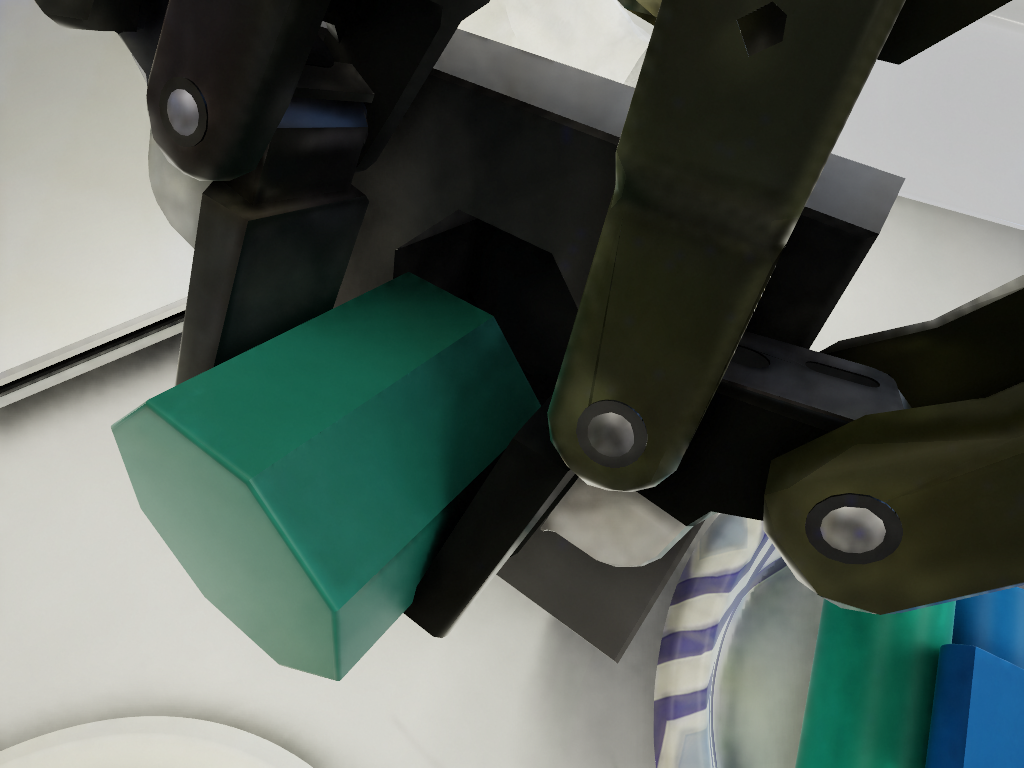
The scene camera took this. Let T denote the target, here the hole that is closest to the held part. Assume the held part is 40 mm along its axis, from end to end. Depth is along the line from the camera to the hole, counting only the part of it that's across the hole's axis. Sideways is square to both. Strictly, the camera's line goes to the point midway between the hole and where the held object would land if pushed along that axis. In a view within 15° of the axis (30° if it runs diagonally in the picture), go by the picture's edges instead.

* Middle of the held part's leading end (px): (439, 390)
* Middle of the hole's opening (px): (482, 344)
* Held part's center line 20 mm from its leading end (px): (348, 457)
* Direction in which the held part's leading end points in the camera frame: [0.55, -0.46, 0.70]
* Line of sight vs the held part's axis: 52 deg
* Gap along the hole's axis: 6.5 mm
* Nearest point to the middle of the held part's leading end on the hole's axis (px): (456, 360)
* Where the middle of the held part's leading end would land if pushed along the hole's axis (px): (464, 373)

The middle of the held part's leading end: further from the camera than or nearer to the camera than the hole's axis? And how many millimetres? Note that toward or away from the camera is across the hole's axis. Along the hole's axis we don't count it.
Further, 7.5 mm

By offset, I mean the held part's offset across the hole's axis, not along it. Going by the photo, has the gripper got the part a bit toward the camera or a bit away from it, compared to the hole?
A bit away from the camera, 7.5 mm.

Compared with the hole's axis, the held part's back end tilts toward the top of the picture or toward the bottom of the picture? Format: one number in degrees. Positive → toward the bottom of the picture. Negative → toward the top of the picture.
2
